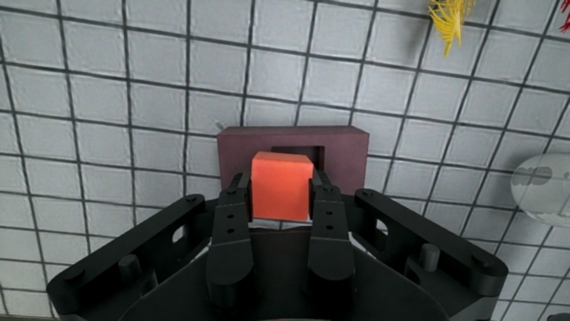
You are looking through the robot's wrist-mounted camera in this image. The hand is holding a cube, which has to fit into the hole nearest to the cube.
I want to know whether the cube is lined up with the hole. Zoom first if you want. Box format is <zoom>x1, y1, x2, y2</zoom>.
<zoom>190, 110, 340, 260</zoom>
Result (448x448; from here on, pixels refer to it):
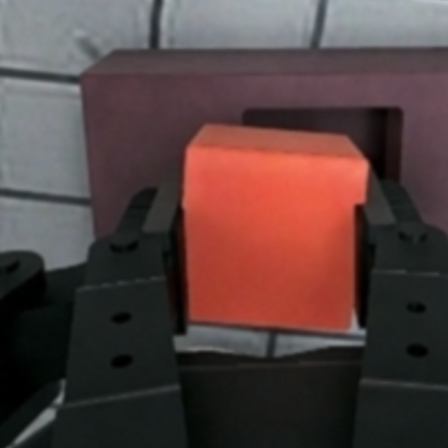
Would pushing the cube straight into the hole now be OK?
No. Tilt the cube's back end 8.2° away from the viewer, pivoting on its leading end. Roll it 5.3° anticlockwise, as seen from its back end. Move the cube 13.2 mm to the right. Then push it straight in.
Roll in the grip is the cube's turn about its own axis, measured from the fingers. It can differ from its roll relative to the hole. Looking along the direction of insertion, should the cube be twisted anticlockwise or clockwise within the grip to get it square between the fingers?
anticlockwise
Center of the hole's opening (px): (322, 184)
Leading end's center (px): (270, 200)
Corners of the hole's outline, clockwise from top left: (242, 108), (403, 106), (396, 254), (245, 257)
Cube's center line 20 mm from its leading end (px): (270, 221)
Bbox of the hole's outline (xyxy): [242, 106, 403, 257]
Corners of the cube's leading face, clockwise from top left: (203, 122), (349, 134), (334, 275), (193, 264)
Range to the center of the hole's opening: 17.0 cm
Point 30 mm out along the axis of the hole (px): (334, 233)
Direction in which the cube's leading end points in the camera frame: [-0.02, -0.15, 0.99]
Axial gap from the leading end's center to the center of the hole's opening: 3.7 mm
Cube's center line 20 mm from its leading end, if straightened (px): (271, 234)
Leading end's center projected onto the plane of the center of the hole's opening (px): (270, 195)
